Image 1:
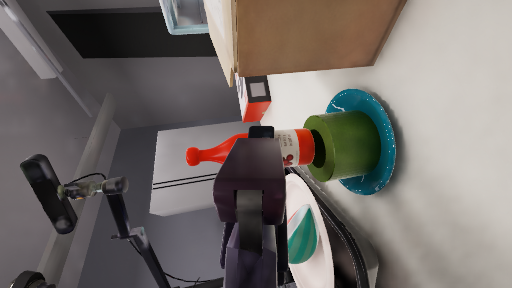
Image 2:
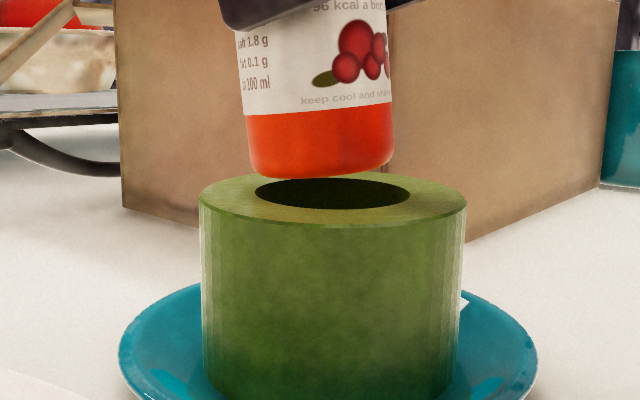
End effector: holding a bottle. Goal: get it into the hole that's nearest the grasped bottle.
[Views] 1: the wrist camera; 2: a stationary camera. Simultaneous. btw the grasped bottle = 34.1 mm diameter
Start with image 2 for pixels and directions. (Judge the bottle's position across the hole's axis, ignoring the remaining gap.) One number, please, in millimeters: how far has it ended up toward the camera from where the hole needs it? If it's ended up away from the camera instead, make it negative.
-2.8 mm

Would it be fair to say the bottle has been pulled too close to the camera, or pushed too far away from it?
pushed

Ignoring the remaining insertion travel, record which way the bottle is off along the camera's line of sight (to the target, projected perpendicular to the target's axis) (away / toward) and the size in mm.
Away, 2.8 mm

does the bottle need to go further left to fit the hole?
no

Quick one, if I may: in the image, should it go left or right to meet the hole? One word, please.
right

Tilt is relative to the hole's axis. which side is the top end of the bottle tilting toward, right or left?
left

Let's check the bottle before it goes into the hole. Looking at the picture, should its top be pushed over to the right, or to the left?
Right

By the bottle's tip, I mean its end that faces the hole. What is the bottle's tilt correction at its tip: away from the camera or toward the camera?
The tip needs 2° away from the camera.

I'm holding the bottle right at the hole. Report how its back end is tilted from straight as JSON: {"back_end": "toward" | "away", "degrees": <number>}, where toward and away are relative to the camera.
{"back_end": "away", "degrees": 2}

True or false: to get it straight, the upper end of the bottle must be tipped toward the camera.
True
